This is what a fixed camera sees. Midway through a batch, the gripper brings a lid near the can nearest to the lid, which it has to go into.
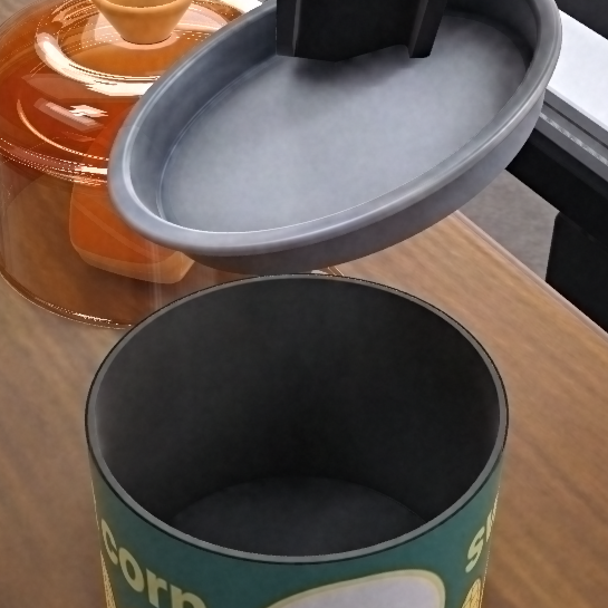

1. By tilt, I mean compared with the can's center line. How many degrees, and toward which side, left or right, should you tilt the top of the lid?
23 degrees, right
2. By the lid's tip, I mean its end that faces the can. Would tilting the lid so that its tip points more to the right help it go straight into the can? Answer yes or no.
no
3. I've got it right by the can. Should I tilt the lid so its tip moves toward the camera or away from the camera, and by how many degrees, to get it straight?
Tip toward the camera, 3°
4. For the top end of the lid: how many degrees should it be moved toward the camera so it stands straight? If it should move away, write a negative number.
-3°
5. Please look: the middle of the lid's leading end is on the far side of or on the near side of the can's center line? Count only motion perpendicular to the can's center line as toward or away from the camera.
Far side
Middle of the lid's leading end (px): [346, 132]
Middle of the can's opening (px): [299, 400]
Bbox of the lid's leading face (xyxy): [156, 14, 547, 277]
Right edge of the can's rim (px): [500, 405]
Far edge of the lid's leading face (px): [344, 31]
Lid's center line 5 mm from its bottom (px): [334, 104]
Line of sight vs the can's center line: 47°
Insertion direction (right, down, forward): [-0.05, 0.80, 0.60]
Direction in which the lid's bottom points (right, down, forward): [0.33, 0.72, 0.60]
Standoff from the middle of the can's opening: 0.041 m
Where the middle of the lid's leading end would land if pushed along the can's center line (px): [337, 349]
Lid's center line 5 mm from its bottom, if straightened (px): [347, 102]
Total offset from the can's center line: 0.014 m
